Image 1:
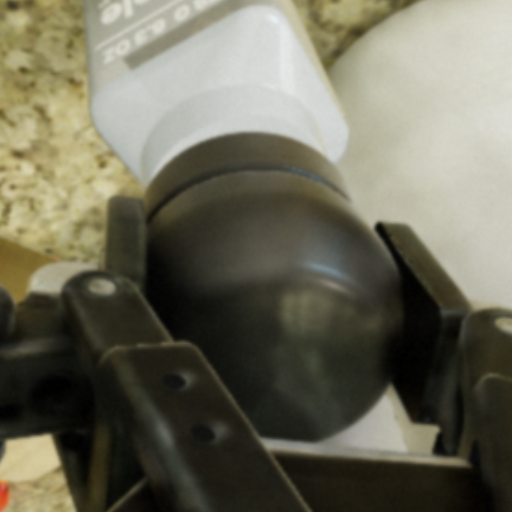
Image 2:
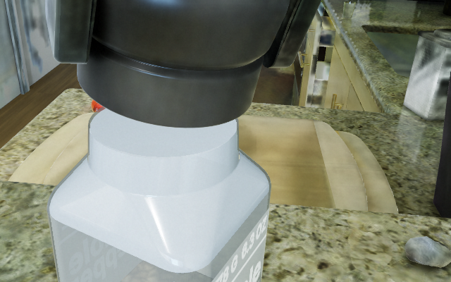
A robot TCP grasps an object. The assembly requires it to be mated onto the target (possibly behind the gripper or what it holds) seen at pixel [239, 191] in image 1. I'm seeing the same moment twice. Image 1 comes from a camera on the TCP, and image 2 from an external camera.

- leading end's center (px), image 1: (244, 225)
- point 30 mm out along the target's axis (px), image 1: (266, 292)
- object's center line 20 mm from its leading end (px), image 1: (255, 286)
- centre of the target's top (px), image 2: (165, 119)
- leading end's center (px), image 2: (167, 82)
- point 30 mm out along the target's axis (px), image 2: (163, 12)
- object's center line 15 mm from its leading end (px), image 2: (174, 30)
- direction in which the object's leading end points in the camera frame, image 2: [-0.19, 0.83, 0.53]
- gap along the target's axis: 11.1 mm
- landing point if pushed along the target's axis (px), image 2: (168, 119)
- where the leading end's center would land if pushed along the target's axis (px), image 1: (235, 191)
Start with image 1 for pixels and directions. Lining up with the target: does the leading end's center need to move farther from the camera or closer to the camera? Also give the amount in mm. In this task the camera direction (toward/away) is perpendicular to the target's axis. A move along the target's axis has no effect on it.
0.2 mm farther
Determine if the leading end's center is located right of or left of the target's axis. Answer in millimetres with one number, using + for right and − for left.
-0.8
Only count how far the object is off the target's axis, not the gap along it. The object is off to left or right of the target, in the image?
Left
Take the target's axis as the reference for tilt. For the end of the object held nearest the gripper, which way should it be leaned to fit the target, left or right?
right
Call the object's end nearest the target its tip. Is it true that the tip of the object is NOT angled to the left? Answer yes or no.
yes
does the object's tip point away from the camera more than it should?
yes
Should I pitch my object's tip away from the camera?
No.
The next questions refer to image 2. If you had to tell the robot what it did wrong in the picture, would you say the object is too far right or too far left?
I'd say it's too far right.
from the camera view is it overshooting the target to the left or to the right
to the right
